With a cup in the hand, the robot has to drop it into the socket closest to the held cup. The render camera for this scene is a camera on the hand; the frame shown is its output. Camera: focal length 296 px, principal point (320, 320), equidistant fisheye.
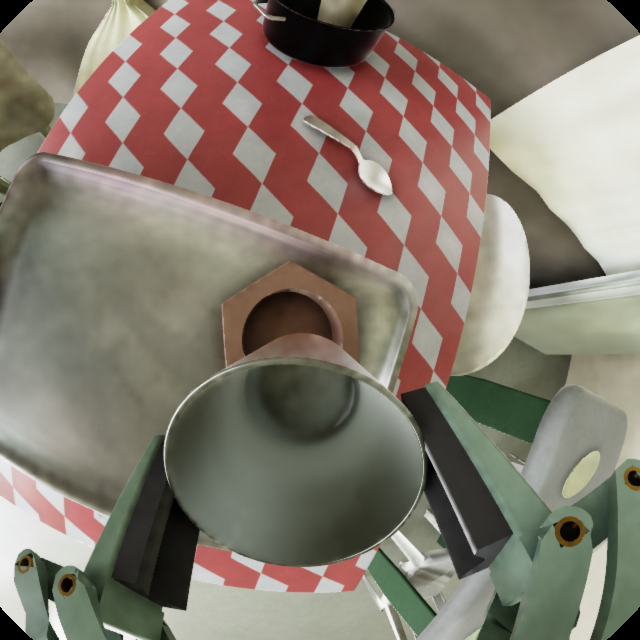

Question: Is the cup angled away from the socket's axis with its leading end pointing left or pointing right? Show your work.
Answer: Leading end at (302, 388)
50 mm back along its center line: (297, 441)
If it were straight, that would be at (337, 424)
The difference has a component of 38.9 px left
At about 3.05 px/mm, that's 38.9 / 3.05 = 12.8 mm
Its rear end leans asin(12.8 / 50) = 15° that way, so its leading end points right
Final answer: right
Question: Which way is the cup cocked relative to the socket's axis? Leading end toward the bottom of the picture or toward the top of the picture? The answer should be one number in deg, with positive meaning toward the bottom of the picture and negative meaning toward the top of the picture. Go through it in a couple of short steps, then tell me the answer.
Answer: Leading end at (302, 388)
50 mm back along its center line: (297, 441)
If it were straight, that would be at (337, 424)
The difference has a component of 15.1 px toward the bottom of the picture
At about 2.84 px/mm, that's 15.1 / 2.84 = 5.3 mm
Its rear end leans asin(5.3 / 50) = 6° that way, so its leading end points toward the top of the picture
Final answer: -6
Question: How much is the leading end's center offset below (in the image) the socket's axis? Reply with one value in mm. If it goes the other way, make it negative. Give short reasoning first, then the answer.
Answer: Leading end at (302, 388), socket at (294, 340)
Gap along the axis ≈ 32.1 mm
Pushed straight in, it lands at (290, 376)
Its miss has a component of 35.5 px toward the bottom of the picture
Scale that way ≈ 1.71 px/mm
Offset = 35.5 / 1.71 = 20.8 mm
Final answer: 20.8
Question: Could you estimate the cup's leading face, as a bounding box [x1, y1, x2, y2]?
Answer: [246, 332, 359, 438]
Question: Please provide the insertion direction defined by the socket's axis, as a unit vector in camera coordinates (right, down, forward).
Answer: [-0.28, -0.01, 0.96]
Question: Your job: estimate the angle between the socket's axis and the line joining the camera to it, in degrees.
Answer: 12
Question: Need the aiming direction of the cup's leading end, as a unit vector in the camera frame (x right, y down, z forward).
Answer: [-0.02, -0.12, 0.99]
